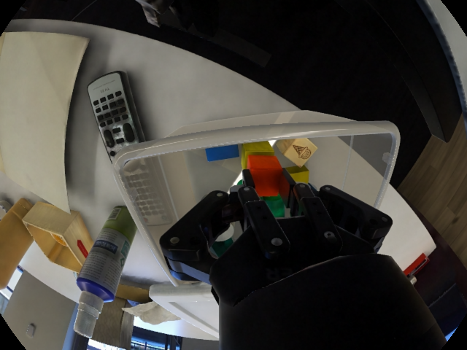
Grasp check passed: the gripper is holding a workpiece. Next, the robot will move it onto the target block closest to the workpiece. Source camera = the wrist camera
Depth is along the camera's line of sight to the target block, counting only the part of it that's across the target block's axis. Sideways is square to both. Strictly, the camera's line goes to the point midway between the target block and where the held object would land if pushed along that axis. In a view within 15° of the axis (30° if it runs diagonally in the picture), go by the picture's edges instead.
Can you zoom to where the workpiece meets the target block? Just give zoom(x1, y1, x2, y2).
zoom(220, 120, 320, 220)
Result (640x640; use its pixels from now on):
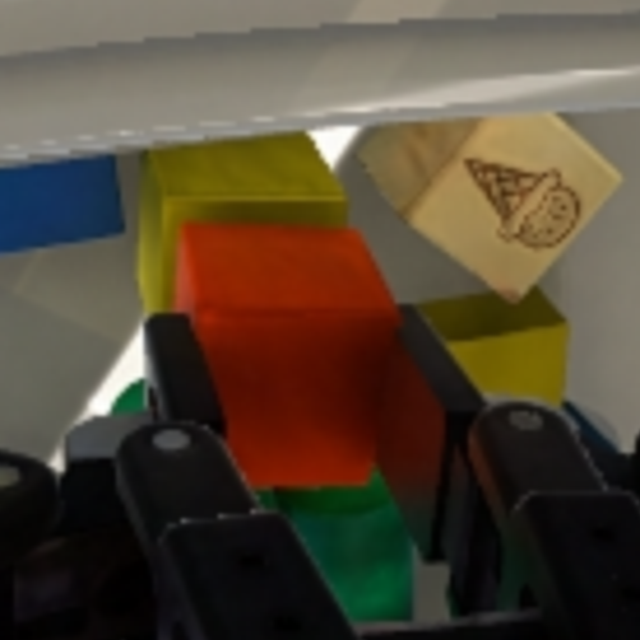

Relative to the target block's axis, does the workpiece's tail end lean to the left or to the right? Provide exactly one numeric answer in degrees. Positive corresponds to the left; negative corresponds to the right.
1

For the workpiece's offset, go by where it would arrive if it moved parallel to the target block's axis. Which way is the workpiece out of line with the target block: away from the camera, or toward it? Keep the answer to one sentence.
It is out of line away from the camera.

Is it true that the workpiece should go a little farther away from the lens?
No
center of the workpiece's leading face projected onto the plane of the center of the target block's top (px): (255,294)
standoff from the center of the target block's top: 4 mm
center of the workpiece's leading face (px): (260,307)
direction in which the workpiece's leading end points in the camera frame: [-0.06, -0.52, 0.85]

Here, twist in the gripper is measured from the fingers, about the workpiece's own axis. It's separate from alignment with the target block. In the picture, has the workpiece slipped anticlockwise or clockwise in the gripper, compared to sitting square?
clockwise

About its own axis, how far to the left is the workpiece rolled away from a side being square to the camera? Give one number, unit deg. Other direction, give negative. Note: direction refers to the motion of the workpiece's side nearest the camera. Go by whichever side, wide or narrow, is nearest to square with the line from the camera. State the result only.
-24
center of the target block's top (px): (253,283)

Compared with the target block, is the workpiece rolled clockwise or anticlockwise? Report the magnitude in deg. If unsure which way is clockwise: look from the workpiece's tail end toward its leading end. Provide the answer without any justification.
clockwise, 2°
